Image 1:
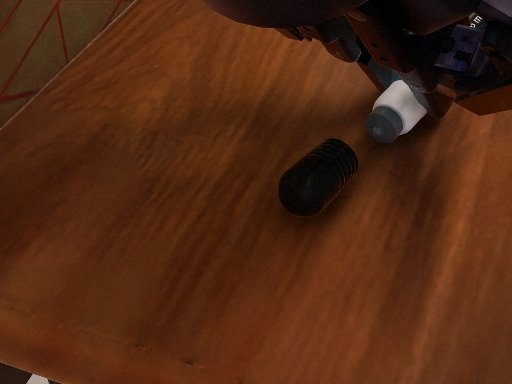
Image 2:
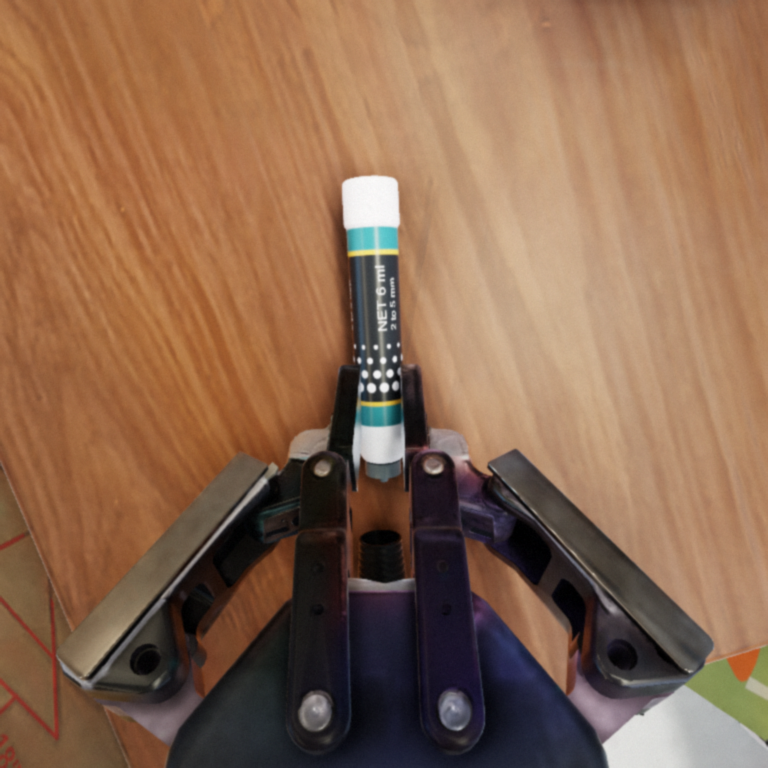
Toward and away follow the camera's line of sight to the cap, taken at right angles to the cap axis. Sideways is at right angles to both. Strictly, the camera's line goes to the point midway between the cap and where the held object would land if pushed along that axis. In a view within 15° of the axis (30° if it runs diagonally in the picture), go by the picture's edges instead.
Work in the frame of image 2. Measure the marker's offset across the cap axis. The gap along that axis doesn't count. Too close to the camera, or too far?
Too far.

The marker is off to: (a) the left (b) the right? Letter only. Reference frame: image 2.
b

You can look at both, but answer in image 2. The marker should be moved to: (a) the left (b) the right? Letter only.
a

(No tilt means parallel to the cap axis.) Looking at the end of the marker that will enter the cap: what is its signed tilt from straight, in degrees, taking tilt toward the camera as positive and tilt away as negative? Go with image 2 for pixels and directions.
-6°
